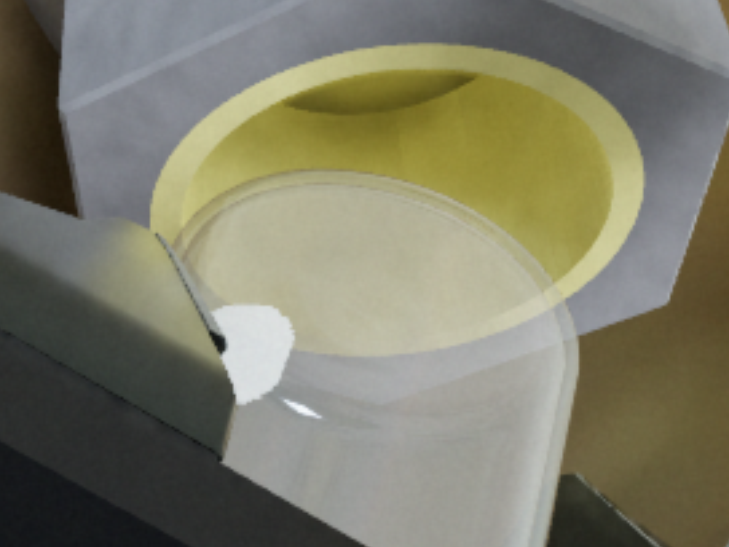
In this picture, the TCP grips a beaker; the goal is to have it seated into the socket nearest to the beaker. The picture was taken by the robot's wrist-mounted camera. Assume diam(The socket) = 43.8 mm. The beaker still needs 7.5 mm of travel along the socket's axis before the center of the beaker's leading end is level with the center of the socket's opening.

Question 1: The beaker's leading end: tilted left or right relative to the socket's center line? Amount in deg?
Right, 19.6°

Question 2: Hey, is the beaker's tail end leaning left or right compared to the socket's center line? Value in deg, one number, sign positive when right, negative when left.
-19.6

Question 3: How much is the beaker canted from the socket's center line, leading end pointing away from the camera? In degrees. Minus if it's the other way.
6.4

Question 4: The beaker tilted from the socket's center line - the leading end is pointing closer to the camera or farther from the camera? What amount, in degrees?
Farther, 6.4°

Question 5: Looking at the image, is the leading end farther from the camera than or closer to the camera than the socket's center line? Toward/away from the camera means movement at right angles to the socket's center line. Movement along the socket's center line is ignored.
Farther

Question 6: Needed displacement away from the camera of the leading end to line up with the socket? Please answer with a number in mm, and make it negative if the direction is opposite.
-3
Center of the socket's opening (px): (397, 220)
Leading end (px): (377, 299)
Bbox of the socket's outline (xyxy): [181, 68, 612, 340]
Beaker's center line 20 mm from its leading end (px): (321, 467)
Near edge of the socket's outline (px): (380, 71)
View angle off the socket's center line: 52.2°
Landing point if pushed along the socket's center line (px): (369, 239)
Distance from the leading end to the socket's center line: 4 mm
